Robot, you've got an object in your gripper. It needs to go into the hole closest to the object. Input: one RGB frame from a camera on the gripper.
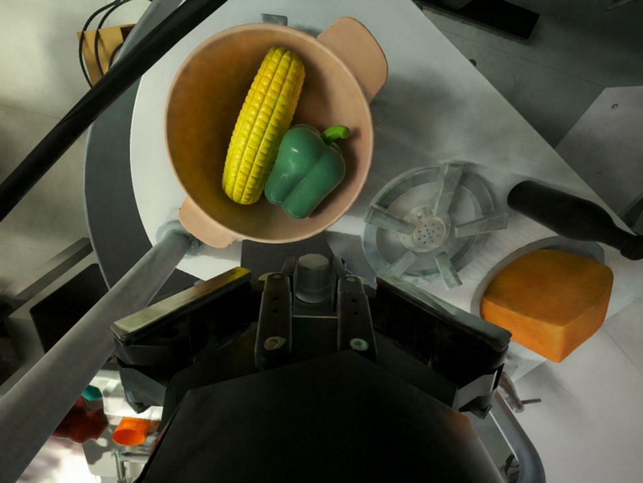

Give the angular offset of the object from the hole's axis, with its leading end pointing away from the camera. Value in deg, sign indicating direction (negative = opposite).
-0.7

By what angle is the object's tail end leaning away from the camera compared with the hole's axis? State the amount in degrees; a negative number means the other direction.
+0.7

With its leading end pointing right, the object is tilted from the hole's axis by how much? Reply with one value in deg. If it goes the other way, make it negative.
-3.2

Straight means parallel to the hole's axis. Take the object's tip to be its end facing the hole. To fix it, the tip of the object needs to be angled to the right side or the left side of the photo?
It needs to be angled to the right side.

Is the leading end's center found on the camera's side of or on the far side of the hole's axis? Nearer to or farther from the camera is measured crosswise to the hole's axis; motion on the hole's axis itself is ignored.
camera's side

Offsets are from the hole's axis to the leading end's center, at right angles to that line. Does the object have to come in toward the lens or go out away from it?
out
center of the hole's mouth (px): [313, 289]
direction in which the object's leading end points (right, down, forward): [-0.02, 0.89, 0.46]
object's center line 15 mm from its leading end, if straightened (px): [311, 272]
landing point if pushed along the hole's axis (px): [313, 294]
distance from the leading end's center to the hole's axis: 4.6 mm
